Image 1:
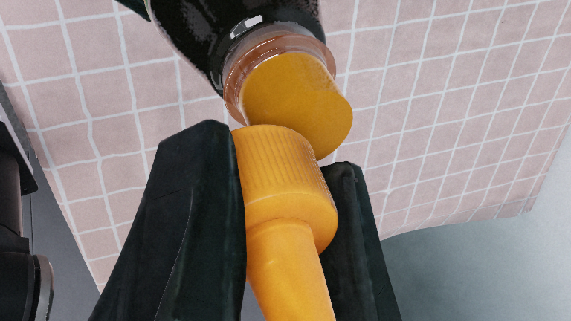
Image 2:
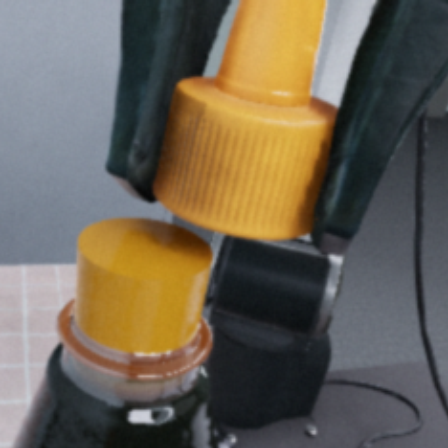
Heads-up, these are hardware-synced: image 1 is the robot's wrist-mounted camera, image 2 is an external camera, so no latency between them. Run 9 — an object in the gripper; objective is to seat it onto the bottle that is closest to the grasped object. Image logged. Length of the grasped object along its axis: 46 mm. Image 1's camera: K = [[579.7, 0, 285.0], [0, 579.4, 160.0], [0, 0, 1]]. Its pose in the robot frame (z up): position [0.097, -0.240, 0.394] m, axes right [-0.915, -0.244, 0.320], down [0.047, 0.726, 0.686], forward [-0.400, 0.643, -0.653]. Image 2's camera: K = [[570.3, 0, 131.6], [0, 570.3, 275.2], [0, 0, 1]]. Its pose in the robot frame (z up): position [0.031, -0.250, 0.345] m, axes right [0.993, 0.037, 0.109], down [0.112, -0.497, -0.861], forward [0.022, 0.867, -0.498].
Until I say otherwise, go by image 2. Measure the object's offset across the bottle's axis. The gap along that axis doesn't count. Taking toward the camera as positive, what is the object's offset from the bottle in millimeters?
-7.6 mm
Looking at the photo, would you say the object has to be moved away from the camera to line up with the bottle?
No
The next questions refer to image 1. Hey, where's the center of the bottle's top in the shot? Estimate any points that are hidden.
(305,131)
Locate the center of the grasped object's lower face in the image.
(249,175)
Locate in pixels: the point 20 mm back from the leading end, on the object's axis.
(273,242)
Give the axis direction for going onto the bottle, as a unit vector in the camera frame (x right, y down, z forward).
[-0.32, -0.69, 0.65]
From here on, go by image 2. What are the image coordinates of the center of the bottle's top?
(145,245)
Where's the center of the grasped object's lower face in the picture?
(234,202)
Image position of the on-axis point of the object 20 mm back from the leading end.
(261,95)
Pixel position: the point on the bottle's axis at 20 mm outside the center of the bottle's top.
(159,140)
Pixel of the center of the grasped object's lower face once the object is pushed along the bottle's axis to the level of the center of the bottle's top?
(226,241)
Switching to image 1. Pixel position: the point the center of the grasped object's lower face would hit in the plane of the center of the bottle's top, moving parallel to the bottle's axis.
(239,151)
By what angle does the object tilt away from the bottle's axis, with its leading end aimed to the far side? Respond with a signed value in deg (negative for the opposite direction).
1
